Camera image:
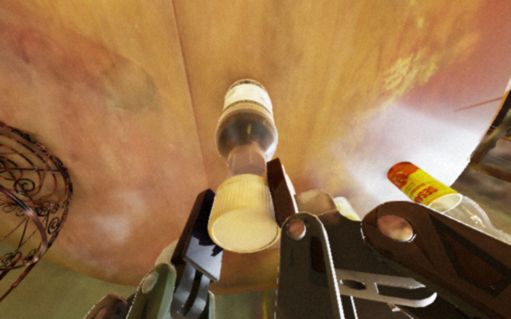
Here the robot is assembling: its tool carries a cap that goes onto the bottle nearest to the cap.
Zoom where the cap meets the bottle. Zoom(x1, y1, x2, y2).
zoom(170, 120, 290, 240)
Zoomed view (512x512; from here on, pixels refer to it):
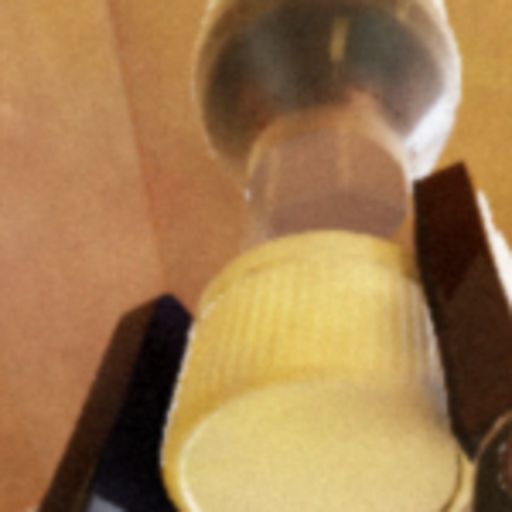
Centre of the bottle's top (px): (340, 266)
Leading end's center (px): (328, 339)
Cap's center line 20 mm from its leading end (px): (327, 483)
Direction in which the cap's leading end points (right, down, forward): [-0.04, -0.51, 0.86]
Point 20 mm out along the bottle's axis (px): (344, 380)
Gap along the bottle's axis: 12 mm
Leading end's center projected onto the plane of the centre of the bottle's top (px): (328, 277)
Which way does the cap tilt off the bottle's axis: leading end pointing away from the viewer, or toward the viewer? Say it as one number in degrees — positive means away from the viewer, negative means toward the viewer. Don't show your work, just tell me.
1
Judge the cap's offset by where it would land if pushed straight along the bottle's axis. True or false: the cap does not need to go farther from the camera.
True
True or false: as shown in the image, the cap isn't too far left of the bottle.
False
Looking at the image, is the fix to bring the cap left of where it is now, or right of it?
The fix is to bring it right.
